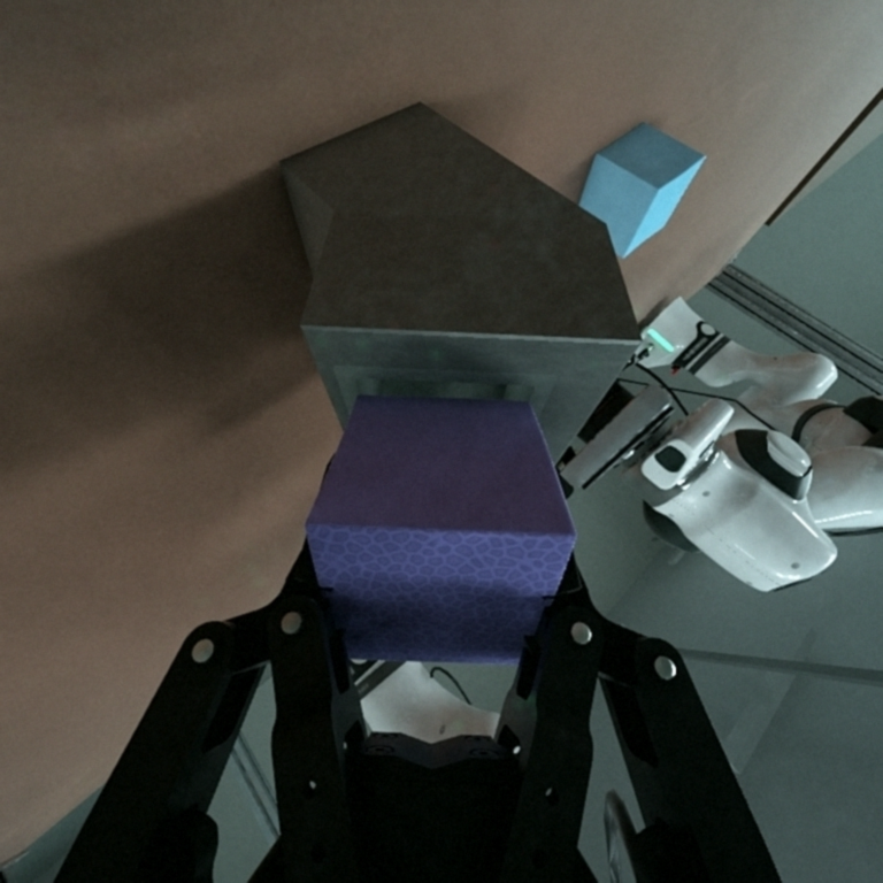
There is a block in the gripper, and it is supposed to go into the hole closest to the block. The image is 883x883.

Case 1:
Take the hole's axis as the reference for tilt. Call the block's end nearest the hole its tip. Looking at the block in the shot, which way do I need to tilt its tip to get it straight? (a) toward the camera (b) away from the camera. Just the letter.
a
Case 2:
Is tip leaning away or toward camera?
away
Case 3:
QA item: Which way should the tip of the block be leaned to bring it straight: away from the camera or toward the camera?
The tip should be leaned 26° toward the camera.
